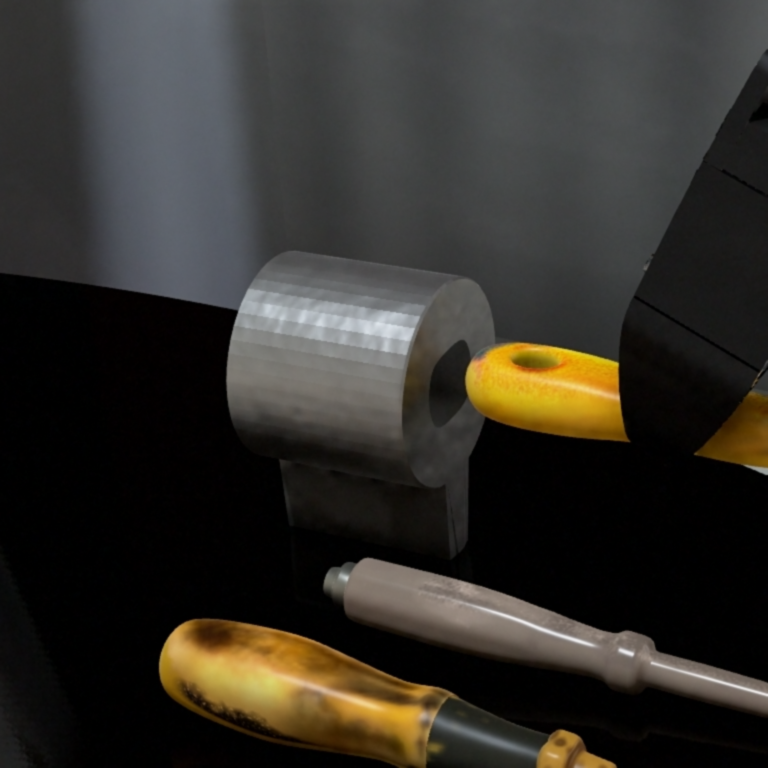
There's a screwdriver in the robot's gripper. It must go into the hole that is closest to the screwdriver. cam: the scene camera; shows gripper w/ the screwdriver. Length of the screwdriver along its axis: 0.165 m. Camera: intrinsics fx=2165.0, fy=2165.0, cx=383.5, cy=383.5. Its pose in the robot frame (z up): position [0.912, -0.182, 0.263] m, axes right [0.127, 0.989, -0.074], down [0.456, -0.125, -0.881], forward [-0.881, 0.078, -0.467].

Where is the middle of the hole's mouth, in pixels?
[450, 383]
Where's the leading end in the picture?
[467, 374]
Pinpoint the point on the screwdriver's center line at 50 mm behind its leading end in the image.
[687, 416]
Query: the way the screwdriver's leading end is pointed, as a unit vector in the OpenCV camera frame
[-0.88, -0.17, 0.45]
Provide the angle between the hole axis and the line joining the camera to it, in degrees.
66°
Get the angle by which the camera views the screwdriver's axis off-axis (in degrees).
66°
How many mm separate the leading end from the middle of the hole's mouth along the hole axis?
6.8 mm
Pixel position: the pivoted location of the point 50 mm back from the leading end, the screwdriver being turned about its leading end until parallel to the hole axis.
[688, 412]
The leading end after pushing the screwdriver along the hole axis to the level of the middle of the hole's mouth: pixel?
[438, 369]
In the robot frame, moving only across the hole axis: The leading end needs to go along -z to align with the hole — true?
yes
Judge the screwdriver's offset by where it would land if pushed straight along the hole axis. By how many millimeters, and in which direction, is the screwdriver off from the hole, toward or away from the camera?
7.3 mm toward the camera
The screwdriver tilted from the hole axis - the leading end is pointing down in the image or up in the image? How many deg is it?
up, 1°
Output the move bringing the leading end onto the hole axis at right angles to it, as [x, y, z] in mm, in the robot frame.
[-4.0, 2.8, -6.0]
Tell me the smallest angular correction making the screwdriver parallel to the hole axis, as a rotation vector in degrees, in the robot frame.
[0, 0, 1]
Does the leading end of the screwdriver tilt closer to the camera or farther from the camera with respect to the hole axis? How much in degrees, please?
0°
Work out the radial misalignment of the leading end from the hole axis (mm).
7.8 mm
